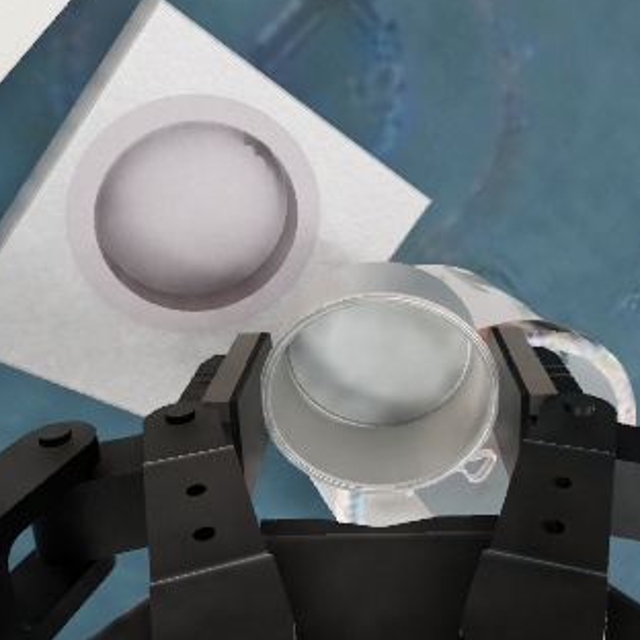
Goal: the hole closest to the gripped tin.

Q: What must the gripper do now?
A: Swing the gripped tin's back end 21.2 degrees right, pivoting on its leading end. Move the gripped tin 33.8 mm left and 25.3 mm up in the image. Then slide it straight in.
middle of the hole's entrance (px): (201, 221)
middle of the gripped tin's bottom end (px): (378, 349)
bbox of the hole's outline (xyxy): [93, 120, 298, 311]
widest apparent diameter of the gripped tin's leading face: 196 px
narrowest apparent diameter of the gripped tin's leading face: 168 px
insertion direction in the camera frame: [-0.37, -0.39, 0.85]
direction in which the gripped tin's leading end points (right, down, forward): [-0.01, -0.43, 0.90]
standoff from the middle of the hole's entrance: 34.5 mm
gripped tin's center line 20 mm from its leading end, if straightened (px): (413, 393)
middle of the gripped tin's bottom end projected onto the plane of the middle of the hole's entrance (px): (333, 291)
